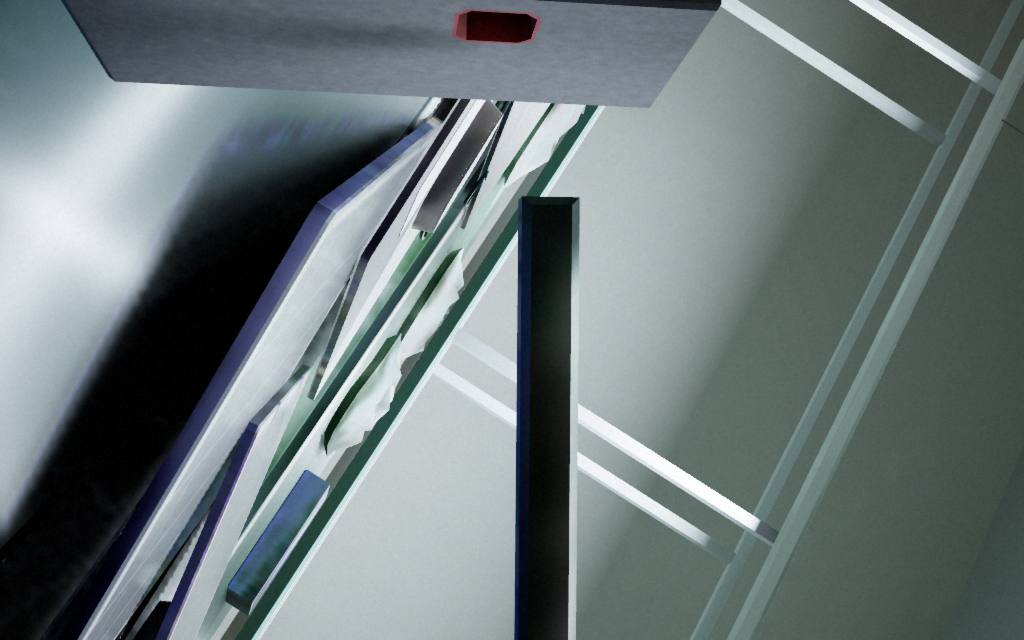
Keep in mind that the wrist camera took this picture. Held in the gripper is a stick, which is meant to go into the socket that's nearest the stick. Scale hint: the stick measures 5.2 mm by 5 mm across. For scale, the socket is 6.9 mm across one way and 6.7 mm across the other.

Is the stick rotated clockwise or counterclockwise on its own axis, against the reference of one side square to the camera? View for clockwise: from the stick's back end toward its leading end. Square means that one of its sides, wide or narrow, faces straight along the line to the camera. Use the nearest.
Clockwise
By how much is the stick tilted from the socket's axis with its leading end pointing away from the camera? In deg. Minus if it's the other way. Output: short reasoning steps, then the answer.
If it were straight, the stick would be seen about 76° from end-on
It's seen about 84° from end-on
Its back end leans 84 - 76 = 8° farther from the camera, so its leading end points closer to the camera
Answer: -8
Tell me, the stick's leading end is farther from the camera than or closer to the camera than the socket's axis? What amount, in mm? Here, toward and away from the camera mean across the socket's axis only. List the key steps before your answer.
Leading end at [548, 198], socket at [495, 27]
Gap along the axis ≈ 14.7 mm
Pushed straight in, it lands at [550, 44]
Its miss has a component of 16.7 px farther from the camera
Scale that way ≈ 4.21 px/mm
Offset = 16.7 / 4.21 = 4.0 mm
Answer: 4.0 mm farther
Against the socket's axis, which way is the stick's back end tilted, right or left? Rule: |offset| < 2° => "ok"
ok
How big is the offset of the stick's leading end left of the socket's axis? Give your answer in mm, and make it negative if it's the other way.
-5.0
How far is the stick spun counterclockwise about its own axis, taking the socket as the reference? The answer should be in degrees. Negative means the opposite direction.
1
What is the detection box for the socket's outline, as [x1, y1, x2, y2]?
[455, 11, 536, 42]
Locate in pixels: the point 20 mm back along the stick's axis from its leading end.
[546, 418]
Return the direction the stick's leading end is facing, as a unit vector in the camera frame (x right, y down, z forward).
[0.01, -1.00, 0.00]
